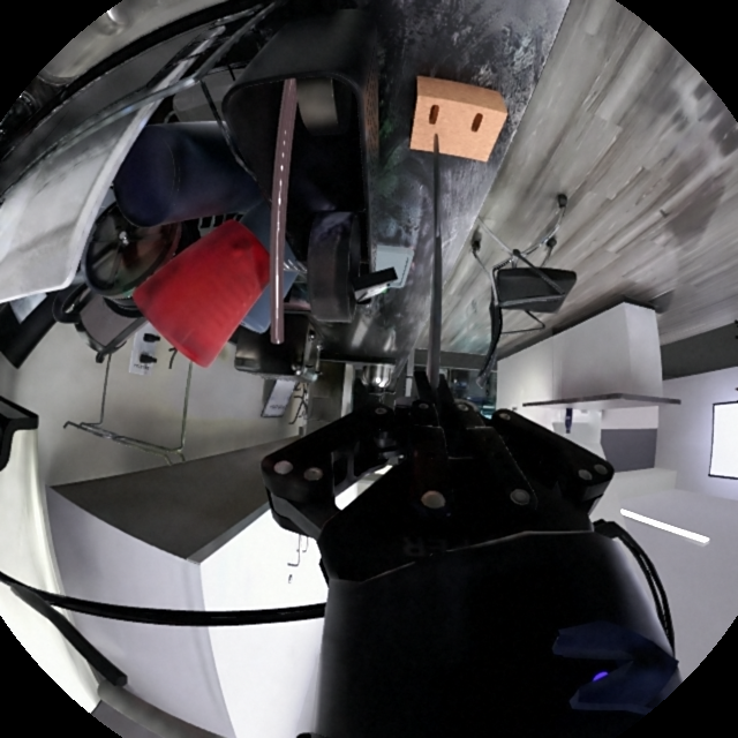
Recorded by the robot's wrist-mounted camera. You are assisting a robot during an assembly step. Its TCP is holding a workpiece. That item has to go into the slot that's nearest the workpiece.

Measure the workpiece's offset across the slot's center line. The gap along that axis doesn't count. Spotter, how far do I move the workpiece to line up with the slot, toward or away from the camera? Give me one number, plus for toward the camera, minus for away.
+2.0 mm

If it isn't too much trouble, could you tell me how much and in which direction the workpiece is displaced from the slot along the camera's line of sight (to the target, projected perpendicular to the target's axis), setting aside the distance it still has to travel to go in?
2.0 mm away from the camera
